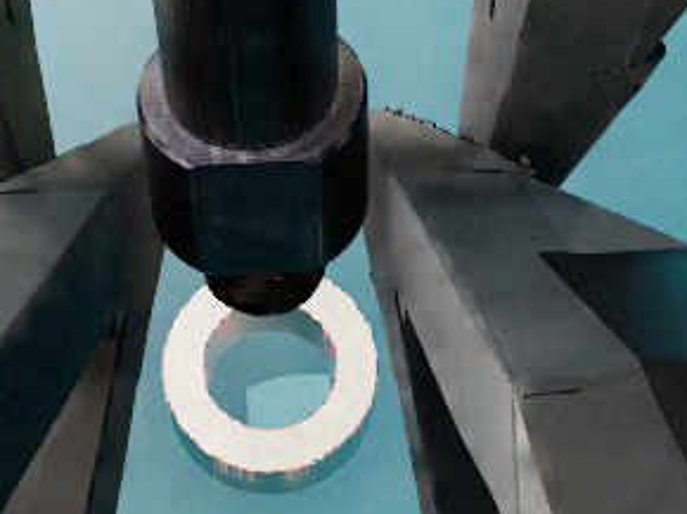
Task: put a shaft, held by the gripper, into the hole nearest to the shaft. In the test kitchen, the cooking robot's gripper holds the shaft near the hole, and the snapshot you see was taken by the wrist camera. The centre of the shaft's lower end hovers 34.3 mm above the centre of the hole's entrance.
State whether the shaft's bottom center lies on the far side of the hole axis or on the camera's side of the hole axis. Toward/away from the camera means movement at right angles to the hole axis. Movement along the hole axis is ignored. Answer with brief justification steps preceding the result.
Bottom at (263, 274), hole at (270, 364)
Gap along the axis ≈ 34.3 mm
Pushed straight in, it lands at (269, 384)
Its miss has a component of 19.9 px towards the camera
Scale that way ≈ 8.38 px/mm
Offset = 19.9 / 8.38 = 2.4 mm
Answer: Camera's side
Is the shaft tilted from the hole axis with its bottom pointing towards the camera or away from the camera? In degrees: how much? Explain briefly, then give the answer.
Bottom at (263, 274)
30 mm back along its center line: (247, 59)
If it were straight, that would be at (256, 139)
The difference has a component of 86.7 px away from the camera
At about 10.68 px/mm, that's 86.7 / 10.68 = 8.1 mm
Its top leans asin(8.1 / 30) = 16° that way, so its bottom points towards the camera
Answer: Towards, 16 degrees
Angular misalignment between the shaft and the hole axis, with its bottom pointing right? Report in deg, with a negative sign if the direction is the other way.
+1
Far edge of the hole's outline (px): (266, 301)
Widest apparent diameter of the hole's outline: 133 px
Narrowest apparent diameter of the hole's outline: 127 px
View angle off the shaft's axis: 37 degrees
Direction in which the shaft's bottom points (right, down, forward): [0.04, 0.70, 0.72]
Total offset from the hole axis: 2.4 mm
